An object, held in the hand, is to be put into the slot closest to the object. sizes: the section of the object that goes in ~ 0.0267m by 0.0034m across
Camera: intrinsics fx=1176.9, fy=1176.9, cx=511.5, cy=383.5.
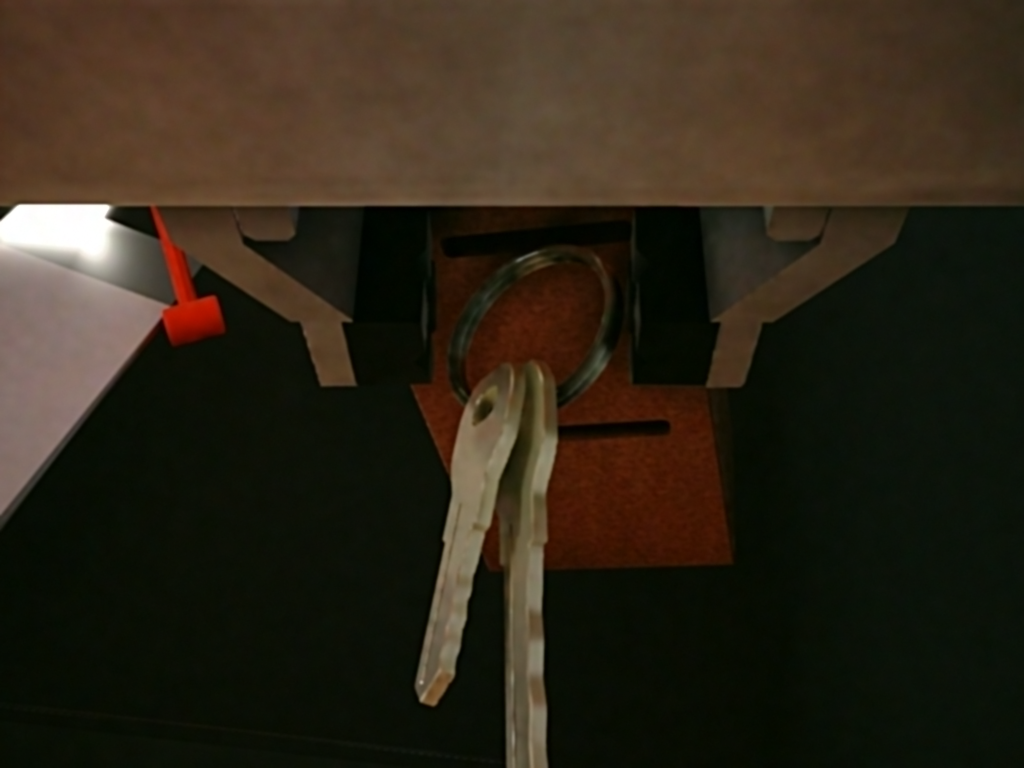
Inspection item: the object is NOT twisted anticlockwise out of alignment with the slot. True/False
False

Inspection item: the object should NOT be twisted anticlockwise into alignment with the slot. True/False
True

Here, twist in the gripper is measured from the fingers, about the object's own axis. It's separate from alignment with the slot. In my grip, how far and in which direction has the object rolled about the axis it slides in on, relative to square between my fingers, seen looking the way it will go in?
33° counterclockwise

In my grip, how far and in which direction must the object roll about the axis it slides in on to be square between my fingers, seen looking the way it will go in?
33° clockwise

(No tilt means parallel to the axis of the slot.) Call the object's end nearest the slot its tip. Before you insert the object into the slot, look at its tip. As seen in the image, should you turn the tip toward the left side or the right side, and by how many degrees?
The right side, 4 degrees

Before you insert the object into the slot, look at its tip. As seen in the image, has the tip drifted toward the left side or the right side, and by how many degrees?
The left side, 4 degrees

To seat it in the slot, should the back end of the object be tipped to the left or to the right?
left

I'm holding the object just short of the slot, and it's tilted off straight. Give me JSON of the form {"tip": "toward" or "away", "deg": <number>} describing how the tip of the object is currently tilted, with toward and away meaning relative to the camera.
{"tip": "toward", "deg": 10}

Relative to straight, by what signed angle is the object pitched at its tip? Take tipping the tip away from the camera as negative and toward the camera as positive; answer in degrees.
+10°

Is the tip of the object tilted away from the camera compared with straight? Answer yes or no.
no
